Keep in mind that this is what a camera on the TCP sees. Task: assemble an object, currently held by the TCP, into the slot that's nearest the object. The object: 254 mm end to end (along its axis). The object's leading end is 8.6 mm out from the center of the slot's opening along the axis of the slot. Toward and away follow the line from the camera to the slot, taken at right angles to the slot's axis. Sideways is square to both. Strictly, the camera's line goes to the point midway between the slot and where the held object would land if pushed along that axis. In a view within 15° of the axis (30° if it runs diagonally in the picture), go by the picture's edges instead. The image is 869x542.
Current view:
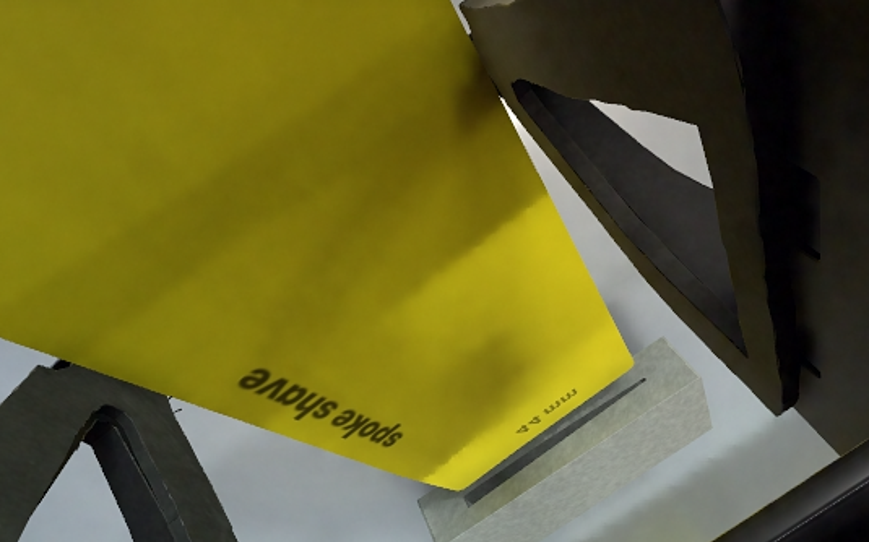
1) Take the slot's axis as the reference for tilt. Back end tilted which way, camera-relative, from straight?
Toward the camera.

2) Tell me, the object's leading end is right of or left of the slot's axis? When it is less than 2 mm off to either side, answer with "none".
none

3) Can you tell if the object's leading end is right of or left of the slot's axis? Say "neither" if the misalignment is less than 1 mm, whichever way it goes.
neither

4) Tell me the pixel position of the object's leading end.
(545, 428)

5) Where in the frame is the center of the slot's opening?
(553, 438)

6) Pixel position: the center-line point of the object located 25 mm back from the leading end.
(520, 408)

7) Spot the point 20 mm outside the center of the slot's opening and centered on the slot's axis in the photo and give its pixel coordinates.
(535, 413)

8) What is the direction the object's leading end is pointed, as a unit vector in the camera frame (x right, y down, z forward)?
[0.36, 0.31, 0.88]

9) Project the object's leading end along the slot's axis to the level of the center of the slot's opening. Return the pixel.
(553, 439)
